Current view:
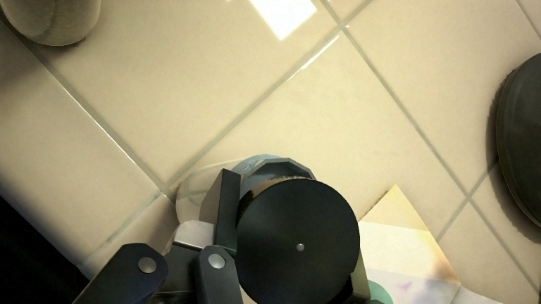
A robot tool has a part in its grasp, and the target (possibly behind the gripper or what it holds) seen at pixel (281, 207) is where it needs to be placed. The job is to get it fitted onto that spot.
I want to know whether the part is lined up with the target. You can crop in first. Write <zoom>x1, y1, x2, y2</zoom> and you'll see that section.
<zoom>140, 34, 410, 304</zoom>
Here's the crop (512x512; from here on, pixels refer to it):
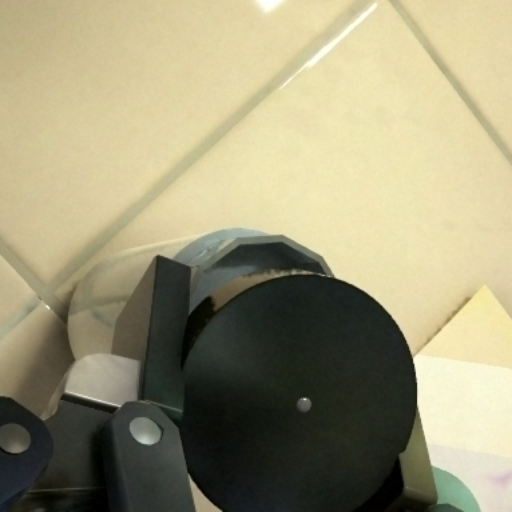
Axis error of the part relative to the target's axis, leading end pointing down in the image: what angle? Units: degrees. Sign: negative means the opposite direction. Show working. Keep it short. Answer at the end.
Leading end at x=278, y=388
10 mm back along its center line: x=298, y=401
If it were straight, that would be at x=304, y=393
The difference has a component of 9.0 px down in the image
At about 5.92 px/mm, that's 9.0 / 5.92 = 1.5 mm
Its back end leans asin(1.5 / 10) = 9° that way, so its leading end points up in the image
=> -9
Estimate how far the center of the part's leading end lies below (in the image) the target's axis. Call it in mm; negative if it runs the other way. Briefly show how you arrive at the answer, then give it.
Leading end at x=278, y=388, target at x=268, y=329
Gap along the axis ≈ 11.5 mm
Pushed straight on, it lands at x=251, y=383
Its miss has a component of 55.1 px down in the image
Scale that way ≈ 5.16 px/mm
Offset = 55.1 / 5.16 = 10.7 mm
=> +10.7
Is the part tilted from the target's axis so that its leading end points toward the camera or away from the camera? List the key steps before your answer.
Leading end at x=278, y=388
10 mm back along its center line: x=298, y=401
If it were straight, that would be at x=304, y=393
The difference has a component of 4.6 px toward the camera
At about 5.15 px/mm, that's 4.6 / 5.15 = 0.9 mm
Its back end leans asin(0.9 / 10) = 5° that way, so its leading end points away from the camera
=> away
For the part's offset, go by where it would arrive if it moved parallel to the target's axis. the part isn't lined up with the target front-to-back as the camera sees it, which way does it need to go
back, away from the camera
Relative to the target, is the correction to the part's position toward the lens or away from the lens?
Away from the lens
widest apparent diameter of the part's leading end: 245 px
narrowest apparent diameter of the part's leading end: 222 px
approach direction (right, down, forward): [-0.41, 0.09, 0.91]
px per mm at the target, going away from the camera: 4.6
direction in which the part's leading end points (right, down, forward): [-0.31, -0.05, 0.95]
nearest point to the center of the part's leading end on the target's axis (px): x=295, y=331
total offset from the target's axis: 10.9 mm
